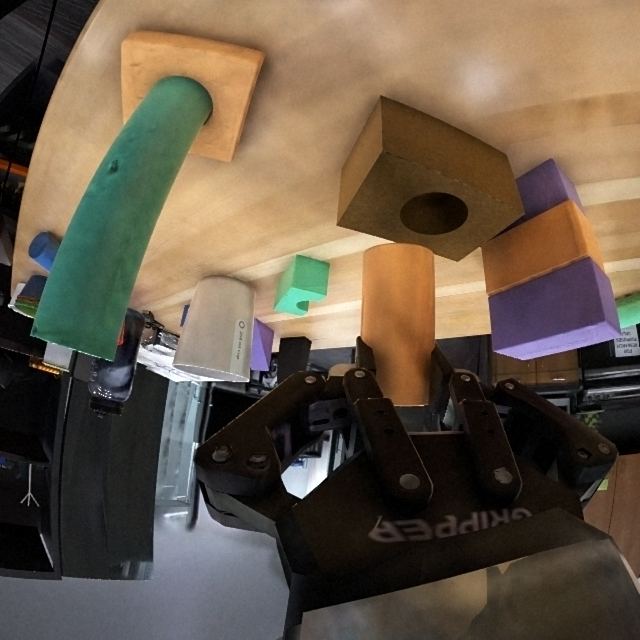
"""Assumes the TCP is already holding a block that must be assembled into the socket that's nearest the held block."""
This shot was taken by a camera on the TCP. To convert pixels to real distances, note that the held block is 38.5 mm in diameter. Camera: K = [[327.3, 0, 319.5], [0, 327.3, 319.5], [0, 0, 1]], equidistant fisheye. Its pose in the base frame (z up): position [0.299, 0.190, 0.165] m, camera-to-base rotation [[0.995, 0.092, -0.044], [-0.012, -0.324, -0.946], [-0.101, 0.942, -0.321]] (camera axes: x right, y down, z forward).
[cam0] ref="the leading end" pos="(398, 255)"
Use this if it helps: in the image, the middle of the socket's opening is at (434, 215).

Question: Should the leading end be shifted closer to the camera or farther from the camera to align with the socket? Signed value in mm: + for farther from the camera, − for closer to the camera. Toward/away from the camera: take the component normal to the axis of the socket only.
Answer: -1.2
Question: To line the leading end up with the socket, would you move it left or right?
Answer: Right
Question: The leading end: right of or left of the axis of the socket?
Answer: Left
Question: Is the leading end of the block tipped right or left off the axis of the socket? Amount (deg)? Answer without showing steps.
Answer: Right, 1°
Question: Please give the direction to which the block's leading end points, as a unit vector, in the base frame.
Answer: [-0.04, 0.20, -0.98]
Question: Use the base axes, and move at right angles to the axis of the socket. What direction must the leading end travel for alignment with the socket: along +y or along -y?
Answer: +y
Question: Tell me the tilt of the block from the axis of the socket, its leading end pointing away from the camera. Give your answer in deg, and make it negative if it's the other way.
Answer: -12
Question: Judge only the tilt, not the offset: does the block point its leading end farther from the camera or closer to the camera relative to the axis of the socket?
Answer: Closer
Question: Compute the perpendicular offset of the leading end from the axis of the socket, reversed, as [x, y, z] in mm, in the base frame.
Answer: [19.7, 6.8, 0.0]
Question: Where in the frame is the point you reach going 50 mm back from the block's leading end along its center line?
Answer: (396, 350)
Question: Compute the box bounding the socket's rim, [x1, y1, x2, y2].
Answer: [399, 192, 468, 234]
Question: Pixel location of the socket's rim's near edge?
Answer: (434, 192)
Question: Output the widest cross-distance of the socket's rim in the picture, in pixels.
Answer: 69 px
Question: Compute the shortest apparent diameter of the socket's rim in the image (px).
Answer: 42 px
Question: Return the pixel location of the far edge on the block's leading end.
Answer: (400, 266)
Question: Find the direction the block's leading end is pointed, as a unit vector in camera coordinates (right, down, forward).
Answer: [0.06, -0.99, 0.13]
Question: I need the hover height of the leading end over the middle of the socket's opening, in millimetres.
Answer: 25.2 mm
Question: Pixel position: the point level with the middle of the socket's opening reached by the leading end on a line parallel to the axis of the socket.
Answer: (397, 217)
